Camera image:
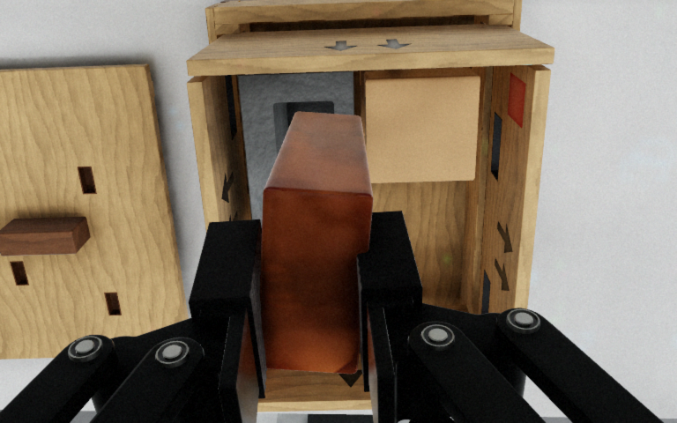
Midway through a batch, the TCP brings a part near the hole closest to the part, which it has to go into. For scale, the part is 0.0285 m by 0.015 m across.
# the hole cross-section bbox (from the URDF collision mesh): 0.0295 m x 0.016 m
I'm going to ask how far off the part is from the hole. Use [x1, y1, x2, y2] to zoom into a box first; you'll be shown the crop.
[130, 10, 520, 400]
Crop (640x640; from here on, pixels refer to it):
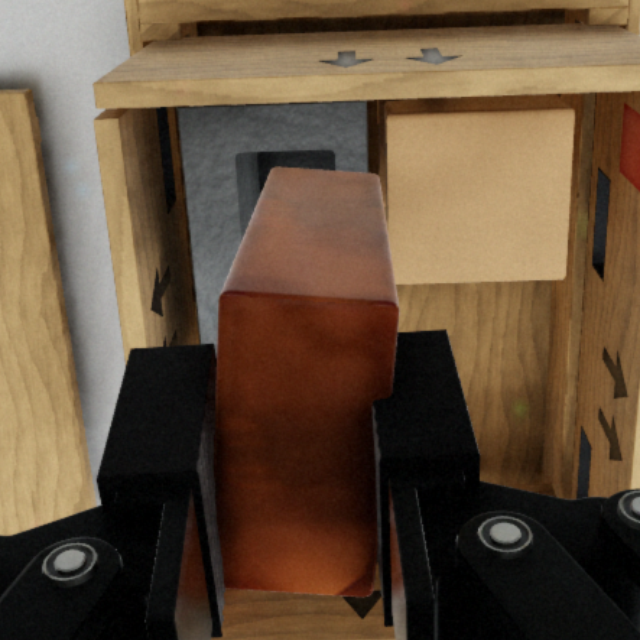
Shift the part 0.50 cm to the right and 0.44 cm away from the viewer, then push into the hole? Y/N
No. That move goes the wrong way. Swing the part's tail end 4° away from the viewer, pivoting on its leading end. Roll it 6° anticlockwise, as seen from its tail end. Shift the part 0.50 cm to the left and 0.44 cm away from the viewer. Then guide it straight in.
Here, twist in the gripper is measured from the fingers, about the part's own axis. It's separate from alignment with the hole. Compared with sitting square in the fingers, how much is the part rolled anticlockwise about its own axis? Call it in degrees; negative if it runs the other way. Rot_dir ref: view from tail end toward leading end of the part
-7
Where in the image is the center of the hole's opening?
(289, 239)
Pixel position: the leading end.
(319, 269)
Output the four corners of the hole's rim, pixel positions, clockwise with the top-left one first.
(234, 152), (334, 149), (341, 320), (247, 322)
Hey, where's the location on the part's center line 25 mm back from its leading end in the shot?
(313, 327)
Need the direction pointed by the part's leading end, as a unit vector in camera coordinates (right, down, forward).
[0.01, -0.33, 0.94]
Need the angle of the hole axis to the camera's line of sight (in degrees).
18
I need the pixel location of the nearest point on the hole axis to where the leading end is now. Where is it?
(280, 292)
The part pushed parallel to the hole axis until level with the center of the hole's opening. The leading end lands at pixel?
(323, 218)
